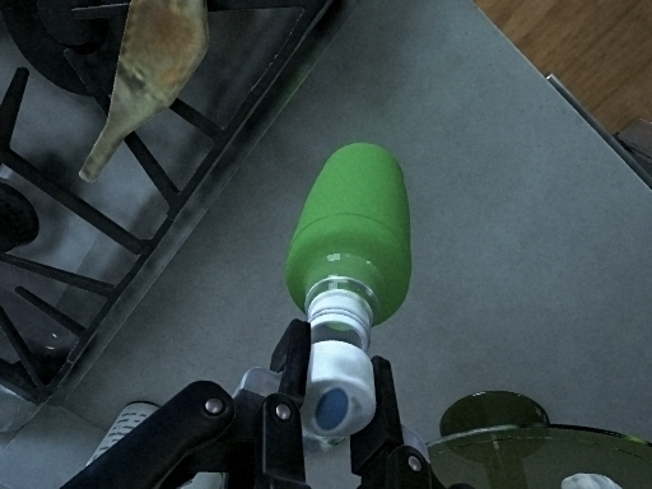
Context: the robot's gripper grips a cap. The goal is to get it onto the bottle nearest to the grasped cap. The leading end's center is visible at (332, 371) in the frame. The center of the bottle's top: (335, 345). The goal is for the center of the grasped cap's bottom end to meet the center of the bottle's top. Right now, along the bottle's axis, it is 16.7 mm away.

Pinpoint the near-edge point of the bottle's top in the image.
(339, 320)
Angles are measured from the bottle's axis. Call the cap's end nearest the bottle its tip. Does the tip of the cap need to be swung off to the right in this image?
Yes.
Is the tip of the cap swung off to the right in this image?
No.
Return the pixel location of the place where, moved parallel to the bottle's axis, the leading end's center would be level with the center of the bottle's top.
(336, 341)
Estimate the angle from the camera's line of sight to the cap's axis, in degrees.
45 degrees
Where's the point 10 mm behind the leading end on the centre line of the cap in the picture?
(331, 393)
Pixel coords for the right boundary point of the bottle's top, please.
(367, 351)
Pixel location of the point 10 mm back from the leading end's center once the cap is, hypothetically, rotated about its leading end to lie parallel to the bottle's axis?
(328, 393)
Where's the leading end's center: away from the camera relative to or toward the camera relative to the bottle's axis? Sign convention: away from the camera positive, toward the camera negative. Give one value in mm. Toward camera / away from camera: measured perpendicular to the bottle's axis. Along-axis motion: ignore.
-2.4
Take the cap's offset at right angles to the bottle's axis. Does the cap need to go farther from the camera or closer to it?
Farther from the camera, by 2.4 mm.
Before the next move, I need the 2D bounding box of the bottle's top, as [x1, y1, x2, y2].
[304, 320, 367, 369]
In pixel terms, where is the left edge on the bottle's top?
(304, 340)
